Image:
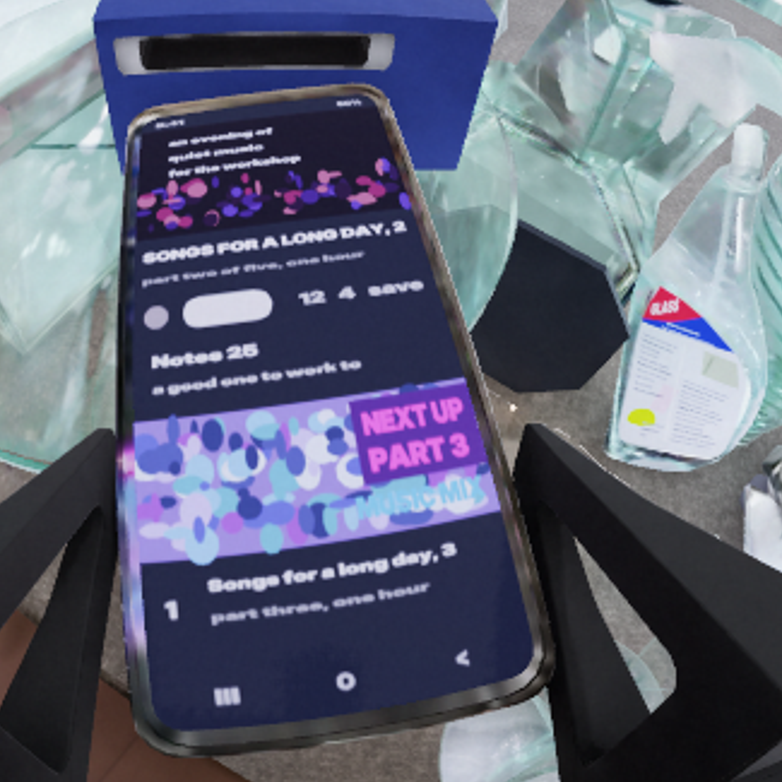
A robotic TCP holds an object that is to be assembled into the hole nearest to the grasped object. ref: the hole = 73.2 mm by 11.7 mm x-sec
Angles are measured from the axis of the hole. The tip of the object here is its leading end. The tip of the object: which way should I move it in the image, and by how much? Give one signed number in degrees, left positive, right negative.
-3°
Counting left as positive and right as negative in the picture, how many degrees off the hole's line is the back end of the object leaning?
-3°
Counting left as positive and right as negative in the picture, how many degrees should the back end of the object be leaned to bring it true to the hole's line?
3°
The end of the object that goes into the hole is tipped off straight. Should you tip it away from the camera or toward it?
away
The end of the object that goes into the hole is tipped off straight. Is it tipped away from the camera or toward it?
toward
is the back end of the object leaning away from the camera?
yes
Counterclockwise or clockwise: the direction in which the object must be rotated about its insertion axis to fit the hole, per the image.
clockwise
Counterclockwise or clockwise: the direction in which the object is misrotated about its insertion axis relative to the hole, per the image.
counterclockwise
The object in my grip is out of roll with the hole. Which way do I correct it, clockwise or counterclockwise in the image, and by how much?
Clockwise, by 4°.
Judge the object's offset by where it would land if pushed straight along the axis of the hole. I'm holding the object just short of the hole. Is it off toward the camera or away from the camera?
It's off away from the camera.
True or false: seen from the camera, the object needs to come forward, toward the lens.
True
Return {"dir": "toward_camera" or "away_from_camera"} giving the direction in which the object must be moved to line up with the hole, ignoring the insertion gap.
{"dir": "toward_camera"}
